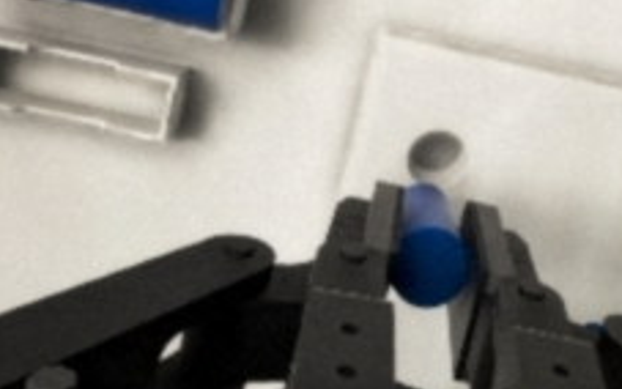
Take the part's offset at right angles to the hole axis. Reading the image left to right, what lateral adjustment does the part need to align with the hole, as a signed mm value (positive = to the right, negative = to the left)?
+6.6 mm

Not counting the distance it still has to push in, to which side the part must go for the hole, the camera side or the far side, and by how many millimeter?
To the camera side, 8.7 mm.

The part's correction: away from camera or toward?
Toward the camera.

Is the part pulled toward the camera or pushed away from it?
pushed

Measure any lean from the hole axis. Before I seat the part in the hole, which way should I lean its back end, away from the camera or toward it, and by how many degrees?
Away from the camera, by 11.3 degrees.

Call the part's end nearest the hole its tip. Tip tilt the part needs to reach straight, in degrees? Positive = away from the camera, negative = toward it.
-11.3°
